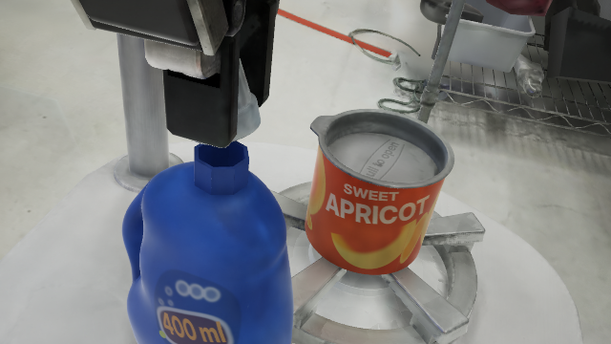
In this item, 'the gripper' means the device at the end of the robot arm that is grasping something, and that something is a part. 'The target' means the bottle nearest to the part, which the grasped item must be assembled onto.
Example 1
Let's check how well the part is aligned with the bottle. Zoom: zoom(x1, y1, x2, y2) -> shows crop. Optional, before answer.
zoom(180, 90, 280, 190)
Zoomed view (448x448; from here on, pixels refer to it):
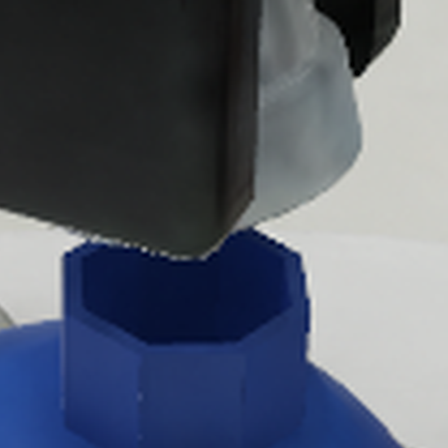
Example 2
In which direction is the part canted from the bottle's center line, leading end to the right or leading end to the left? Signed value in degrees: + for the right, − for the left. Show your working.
Leading end at [203, 171]
10 mm back along its center line: [172, 50]
If it were straight, that would be at [208, 56]
The difference has a component of 36.3 px to the left
At about 13.95 px/mm, that's 36.3 / 13.95 = 2.6 mm
Its top leans asin(2.6 / 10) = 15° that way, so its leading end points to the right
=> +15
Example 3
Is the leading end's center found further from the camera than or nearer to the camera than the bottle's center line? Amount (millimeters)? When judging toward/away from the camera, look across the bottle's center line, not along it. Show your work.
Leading end at [203, 171], bottle at [187, 281]
Gap along the axis ≈ 8.3 mm
Pushed straight on, it lands at [198, 261]
Its miss has a component of 20.8 px further from the camera
Scale that way ≈ 7.52 px/mm
Offset = 20.8 / 7.52 = 2.8 mm
=> 2.8 mm further
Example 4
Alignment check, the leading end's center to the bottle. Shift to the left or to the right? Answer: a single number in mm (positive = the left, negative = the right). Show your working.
Leading end at [203, 171], bottle at [187, 281]
Gap along the axis ≈ 8.3 mm
Pushed straight on, it lands at [198, 261]
Its miss has a component of 10.4 px to the right
Scale that way ≈ 13.27 px/mm
Offset = 10.4 / 13.27 = 0.8 mm
=> +0.8
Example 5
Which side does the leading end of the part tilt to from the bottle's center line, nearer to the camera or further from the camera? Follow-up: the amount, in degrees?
8 degrees nearer
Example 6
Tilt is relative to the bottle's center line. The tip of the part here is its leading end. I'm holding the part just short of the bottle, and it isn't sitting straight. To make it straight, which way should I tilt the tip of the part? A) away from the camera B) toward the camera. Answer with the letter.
A
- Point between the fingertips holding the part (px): [182, 116]
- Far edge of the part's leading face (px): [211, 104]
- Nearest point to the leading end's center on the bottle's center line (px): [191, 191]
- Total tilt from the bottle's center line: 17 degrees
